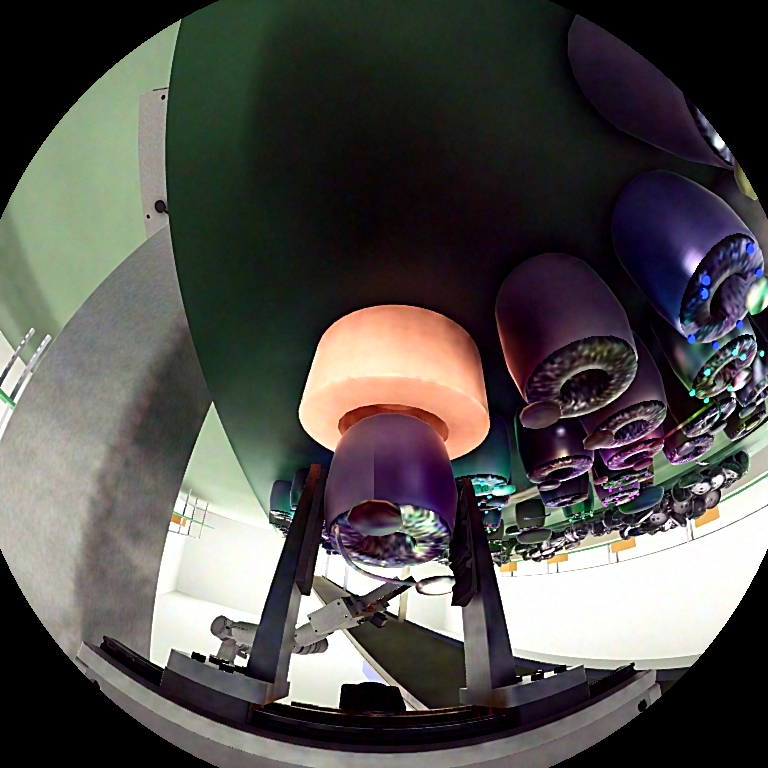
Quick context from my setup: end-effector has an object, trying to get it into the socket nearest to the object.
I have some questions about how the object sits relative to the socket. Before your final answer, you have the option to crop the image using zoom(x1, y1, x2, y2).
zoom(280, 360, 570, 650)
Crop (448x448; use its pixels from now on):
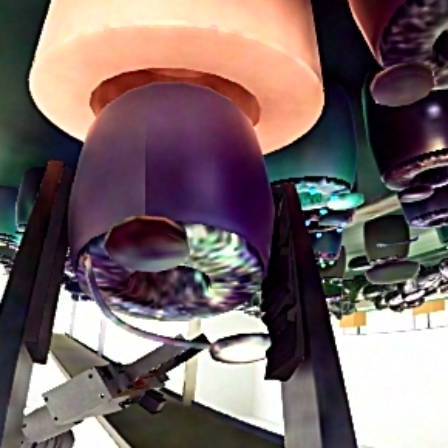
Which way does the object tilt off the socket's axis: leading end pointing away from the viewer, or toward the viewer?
Away
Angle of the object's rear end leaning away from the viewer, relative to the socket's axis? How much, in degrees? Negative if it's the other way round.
-24
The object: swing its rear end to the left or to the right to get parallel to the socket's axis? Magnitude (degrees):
Left, 2°
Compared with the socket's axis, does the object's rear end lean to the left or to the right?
Right
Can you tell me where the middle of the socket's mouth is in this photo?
(174, 114)
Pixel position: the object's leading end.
(172, 146)
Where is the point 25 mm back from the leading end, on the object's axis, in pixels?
(171, 212)
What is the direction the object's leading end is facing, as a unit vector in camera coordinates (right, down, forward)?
[0.03, -0.49, 0.87]
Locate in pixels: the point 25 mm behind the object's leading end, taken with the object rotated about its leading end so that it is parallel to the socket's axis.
(165, 228)
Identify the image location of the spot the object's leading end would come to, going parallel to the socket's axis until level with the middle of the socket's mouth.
(174, 114)
